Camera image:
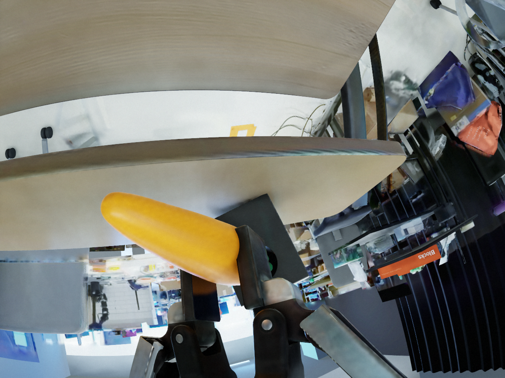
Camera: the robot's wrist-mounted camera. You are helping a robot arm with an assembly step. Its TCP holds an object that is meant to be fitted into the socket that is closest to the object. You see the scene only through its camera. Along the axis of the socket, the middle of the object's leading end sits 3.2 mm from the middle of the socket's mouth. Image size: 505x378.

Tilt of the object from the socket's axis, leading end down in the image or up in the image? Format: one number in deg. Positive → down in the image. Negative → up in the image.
2.0
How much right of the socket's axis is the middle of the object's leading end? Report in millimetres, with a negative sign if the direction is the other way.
2
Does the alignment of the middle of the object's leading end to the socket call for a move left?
Yes
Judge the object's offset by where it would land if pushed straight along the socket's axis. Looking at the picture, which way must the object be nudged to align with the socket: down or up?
Up
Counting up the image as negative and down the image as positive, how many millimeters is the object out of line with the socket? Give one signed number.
+2 mm
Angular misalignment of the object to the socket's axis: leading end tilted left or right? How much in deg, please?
Right, 7.4°
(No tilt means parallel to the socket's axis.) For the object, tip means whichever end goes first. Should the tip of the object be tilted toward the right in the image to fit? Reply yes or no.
no
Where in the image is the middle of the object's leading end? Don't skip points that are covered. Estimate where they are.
(259, 267)
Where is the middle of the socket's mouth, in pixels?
(257, 264)
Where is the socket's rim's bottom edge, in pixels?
(257, 284)
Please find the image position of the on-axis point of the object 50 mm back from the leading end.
(229, 256)
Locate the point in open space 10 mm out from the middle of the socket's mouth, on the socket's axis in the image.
(254, 262)
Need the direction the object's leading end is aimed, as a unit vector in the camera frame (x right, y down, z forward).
[0.34, 0.41, 0.85]
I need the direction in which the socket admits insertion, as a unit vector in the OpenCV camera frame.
[0.21, 0.39, 0.89]
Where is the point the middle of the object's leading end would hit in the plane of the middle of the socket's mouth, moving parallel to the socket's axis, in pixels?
(260, 267)
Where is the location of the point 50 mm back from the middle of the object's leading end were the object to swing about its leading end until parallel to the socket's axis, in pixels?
(241, 259)
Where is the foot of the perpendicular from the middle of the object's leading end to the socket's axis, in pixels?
(256, 263)
